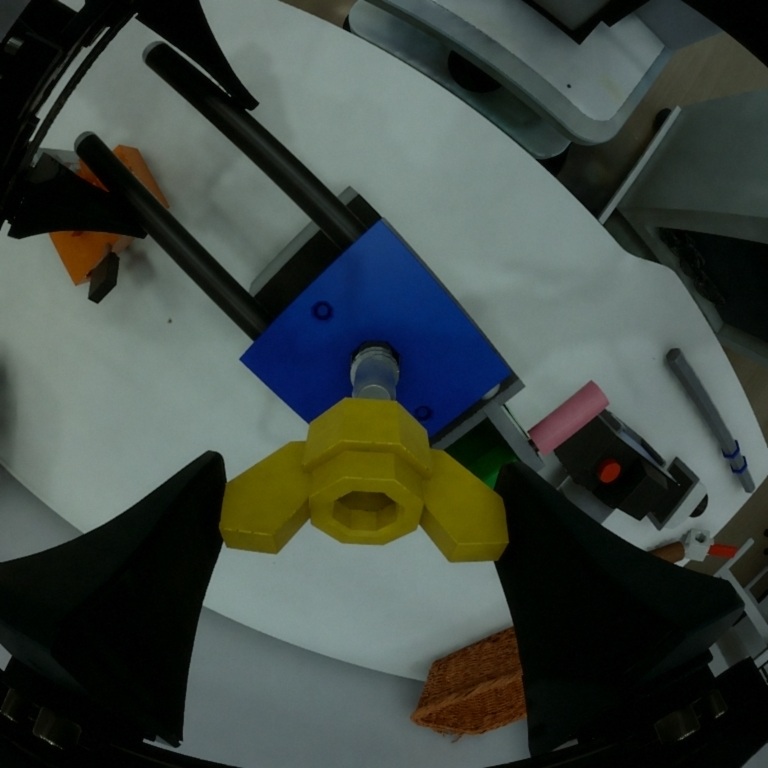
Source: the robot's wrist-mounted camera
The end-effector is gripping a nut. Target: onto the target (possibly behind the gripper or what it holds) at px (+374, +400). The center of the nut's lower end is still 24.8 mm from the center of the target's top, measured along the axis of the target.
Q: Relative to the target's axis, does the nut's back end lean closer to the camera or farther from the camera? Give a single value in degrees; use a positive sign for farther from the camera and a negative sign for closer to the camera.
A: 10

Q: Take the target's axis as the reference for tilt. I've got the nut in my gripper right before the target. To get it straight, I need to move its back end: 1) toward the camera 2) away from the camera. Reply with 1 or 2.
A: 1

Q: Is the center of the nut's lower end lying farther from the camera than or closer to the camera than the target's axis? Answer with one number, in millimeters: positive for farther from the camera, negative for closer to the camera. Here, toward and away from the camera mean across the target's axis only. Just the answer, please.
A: 2.3

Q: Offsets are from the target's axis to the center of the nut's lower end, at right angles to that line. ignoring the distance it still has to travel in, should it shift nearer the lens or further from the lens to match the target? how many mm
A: nearer the lens, 2.3 mm

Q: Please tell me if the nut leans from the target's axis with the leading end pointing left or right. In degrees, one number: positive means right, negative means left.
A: -1

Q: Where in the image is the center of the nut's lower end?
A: (366, 443)

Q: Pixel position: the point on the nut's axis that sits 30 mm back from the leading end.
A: (365, 525)

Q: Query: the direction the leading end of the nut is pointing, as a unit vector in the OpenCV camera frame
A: [-0.02, -0.55, 0.83]

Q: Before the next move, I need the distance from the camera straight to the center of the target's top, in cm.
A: 13.6 cm
